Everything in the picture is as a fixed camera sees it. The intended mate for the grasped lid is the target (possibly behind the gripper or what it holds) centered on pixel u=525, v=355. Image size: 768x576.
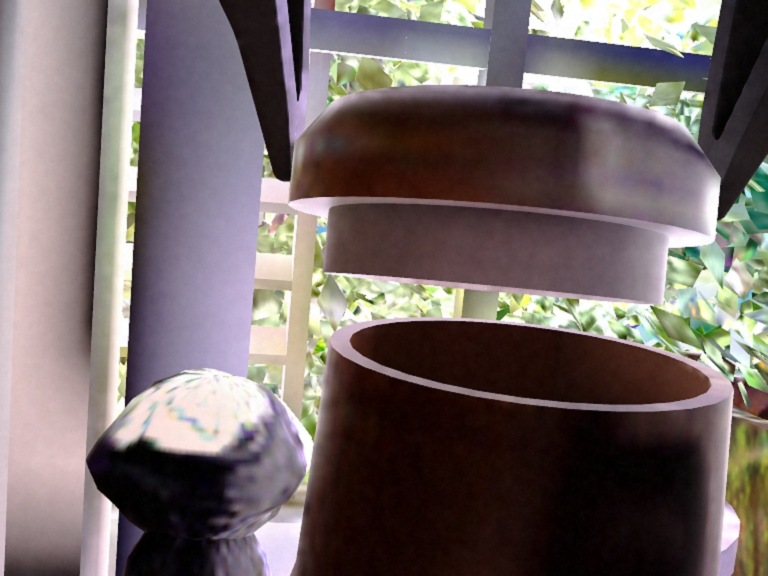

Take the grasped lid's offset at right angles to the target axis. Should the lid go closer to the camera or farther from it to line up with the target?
Farther

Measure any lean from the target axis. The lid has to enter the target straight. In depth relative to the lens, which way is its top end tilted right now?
Away from the lens

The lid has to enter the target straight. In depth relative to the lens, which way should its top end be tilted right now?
Toward the lens

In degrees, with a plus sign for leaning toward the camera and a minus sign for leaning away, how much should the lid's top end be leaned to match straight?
+8°

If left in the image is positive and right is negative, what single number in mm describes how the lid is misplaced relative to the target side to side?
+8.6 mm

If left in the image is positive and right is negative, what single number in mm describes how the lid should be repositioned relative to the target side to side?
-8.6 mm

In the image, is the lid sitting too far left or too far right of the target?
Left
